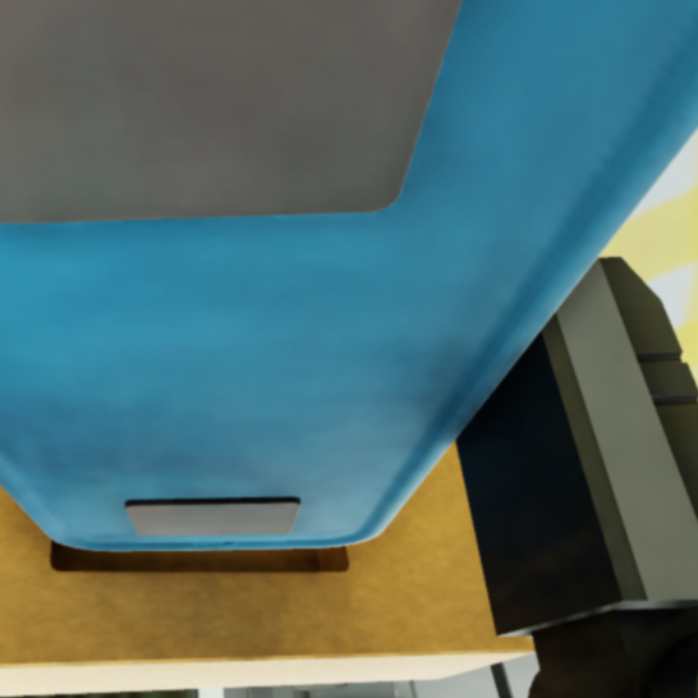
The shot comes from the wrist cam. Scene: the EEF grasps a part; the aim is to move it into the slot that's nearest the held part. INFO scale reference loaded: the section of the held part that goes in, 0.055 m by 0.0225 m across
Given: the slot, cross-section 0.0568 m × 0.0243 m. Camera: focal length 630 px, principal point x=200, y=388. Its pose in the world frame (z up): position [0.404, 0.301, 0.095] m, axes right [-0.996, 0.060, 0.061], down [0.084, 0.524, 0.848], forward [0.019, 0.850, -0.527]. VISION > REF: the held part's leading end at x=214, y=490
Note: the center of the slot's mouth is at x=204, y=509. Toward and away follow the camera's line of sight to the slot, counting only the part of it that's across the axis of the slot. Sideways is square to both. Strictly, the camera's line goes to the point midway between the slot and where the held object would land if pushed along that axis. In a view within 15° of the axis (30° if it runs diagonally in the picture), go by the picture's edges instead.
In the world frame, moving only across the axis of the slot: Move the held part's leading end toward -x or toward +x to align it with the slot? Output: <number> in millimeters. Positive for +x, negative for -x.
+0.1
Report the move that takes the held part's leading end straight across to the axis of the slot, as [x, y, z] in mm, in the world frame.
[0.1, 0.0, 0.4]
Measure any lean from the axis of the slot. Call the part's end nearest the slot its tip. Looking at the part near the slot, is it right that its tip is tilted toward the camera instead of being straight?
No
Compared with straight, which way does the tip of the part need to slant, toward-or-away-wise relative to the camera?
Toward the camera
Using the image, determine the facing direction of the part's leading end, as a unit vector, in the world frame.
[0.02, 1.00, -0.06]
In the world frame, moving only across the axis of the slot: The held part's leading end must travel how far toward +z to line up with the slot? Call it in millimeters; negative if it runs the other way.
+0.4
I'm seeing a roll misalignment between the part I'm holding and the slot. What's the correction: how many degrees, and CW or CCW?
3° CCW
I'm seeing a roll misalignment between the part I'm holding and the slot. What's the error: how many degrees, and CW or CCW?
3° CW
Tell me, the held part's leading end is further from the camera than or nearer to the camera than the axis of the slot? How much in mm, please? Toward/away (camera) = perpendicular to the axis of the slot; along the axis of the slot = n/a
Further, 0.4 mm
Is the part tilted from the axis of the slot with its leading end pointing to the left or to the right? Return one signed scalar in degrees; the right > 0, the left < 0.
+11
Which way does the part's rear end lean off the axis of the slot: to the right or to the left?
Left
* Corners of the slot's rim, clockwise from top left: x=57, y=446, x=329, y=458, x=350, y=572, x=49, y=571
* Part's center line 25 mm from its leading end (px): x=211, y=434
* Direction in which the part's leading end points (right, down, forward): [0.04, 0.48, 0.88]
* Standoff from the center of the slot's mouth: 8.2 mm
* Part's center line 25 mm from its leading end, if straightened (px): x=254, y=425
